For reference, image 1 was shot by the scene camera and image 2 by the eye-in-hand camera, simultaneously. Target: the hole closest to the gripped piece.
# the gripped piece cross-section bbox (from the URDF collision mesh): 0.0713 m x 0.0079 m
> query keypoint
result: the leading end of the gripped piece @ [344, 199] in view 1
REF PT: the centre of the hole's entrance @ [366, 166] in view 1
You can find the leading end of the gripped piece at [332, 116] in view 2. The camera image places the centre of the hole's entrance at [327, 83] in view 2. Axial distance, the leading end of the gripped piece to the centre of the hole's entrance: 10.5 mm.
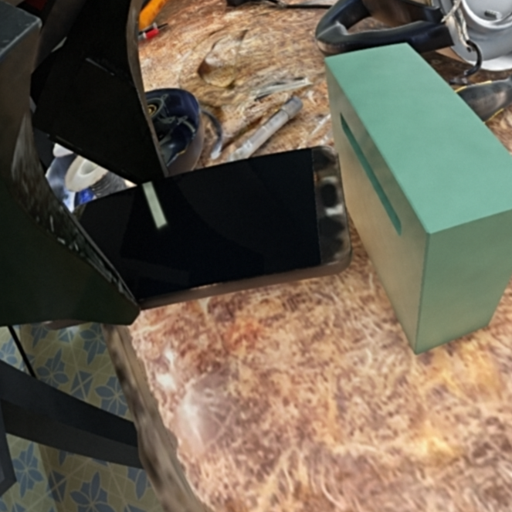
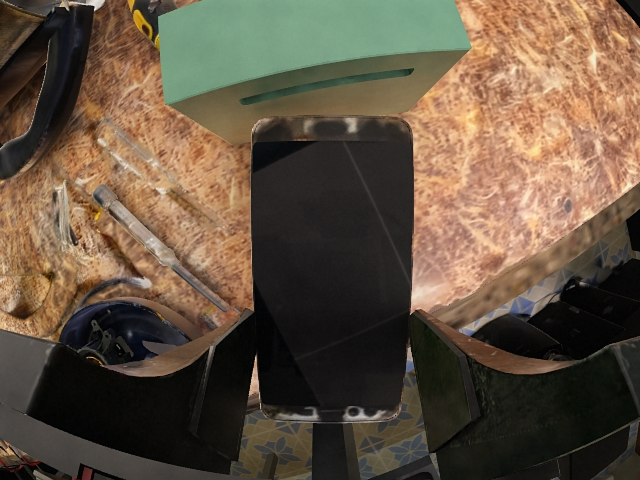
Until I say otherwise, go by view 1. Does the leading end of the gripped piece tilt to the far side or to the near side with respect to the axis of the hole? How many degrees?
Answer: 7° to the near side
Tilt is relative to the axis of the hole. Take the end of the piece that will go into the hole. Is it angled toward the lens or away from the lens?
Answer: Toward the lens
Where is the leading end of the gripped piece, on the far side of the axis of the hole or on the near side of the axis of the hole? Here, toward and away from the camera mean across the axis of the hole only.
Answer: far side
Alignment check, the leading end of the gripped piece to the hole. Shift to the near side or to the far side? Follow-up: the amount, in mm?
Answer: 11 mm to the near side
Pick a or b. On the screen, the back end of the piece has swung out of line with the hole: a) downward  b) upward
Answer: b
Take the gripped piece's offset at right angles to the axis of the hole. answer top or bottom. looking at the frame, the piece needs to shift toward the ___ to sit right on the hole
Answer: top
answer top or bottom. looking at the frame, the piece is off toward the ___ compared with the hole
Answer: bottom
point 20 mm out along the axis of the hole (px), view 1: [317, 180]
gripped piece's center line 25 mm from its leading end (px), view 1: [286, 208]
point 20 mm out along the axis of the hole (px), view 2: [338, 129]
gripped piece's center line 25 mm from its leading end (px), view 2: [332, 171]
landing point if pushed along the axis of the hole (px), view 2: [327, 95]
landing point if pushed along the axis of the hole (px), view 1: [368, 192]
